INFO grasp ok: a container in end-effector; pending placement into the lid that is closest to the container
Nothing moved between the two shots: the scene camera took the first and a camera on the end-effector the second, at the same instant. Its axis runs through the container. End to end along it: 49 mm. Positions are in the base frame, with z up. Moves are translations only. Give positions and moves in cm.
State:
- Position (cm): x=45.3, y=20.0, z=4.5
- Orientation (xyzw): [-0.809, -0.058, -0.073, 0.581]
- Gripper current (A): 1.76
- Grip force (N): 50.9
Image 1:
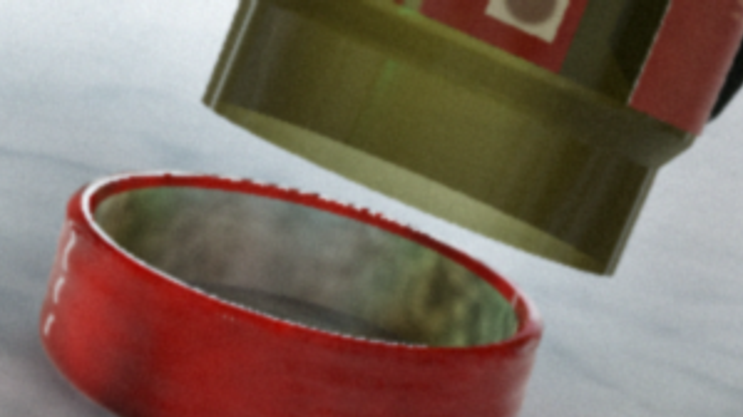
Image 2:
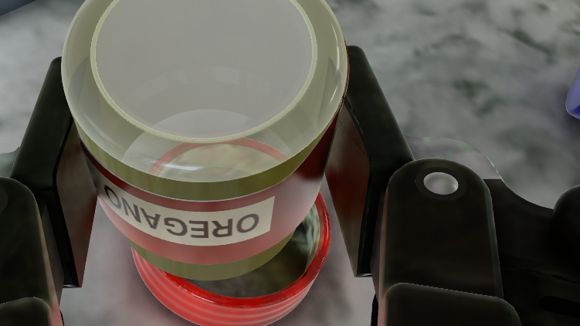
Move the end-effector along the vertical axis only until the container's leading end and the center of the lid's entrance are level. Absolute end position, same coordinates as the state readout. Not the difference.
x=45.3, y=20.0, z=3.7
